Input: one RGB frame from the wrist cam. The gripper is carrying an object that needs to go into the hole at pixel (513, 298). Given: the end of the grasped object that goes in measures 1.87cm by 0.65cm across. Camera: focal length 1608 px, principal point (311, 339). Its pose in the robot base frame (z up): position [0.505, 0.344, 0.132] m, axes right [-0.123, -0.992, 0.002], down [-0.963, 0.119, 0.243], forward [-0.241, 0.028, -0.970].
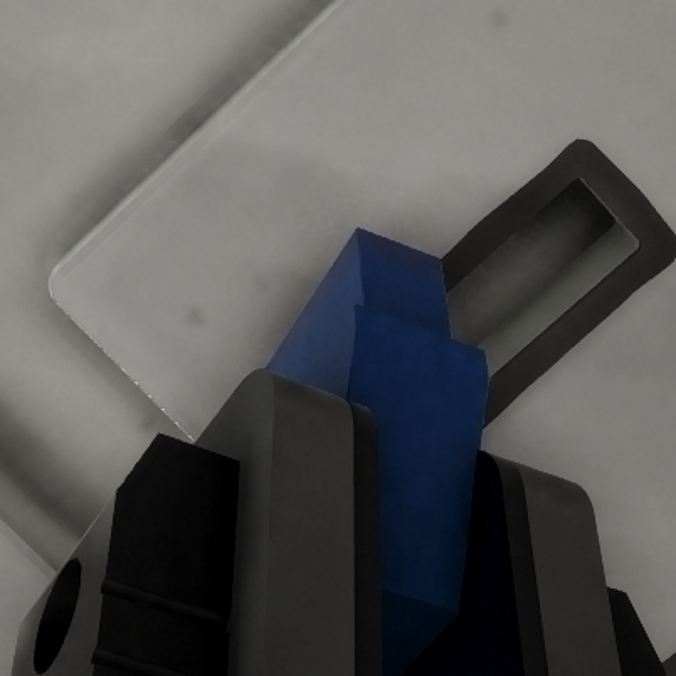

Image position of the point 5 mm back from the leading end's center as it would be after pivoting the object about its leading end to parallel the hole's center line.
(338, 351)
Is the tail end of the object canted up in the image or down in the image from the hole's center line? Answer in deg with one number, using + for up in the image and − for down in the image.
-29
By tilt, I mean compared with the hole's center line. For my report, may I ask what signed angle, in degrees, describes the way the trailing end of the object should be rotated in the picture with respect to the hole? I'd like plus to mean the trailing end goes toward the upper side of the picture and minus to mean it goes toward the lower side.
+29°
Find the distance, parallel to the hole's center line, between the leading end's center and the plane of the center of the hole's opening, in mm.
Can't tell exactly when looking along the axis: about 2 to 16 mm. A look from the side would help.
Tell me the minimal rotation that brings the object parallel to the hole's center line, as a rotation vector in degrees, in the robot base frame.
[2, 29, 0]
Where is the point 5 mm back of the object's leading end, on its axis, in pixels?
(340, 383)
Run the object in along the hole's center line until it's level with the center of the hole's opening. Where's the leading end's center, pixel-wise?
(336, 312)
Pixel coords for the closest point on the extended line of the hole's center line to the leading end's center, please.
(525, 318)
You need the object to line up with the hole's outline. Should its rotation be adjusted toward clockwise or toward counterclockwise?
It should be adjusted toward clockwise.
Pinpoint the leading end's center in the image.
(337, 334)
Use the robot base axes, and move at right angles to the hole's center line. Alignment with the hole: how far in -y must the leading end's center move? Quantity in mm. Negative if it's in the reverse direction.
13
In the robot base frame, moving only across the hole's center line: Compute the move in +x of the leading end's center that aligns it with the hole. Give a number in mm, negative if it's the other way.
-1
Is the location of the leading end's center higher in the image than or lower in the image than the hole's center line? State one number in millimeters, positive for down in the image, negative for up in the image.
1
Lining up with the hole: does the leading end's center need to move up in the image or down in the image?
up
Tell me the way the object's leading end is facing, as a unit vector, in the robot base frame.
[0.48, -0.04, -0.87]
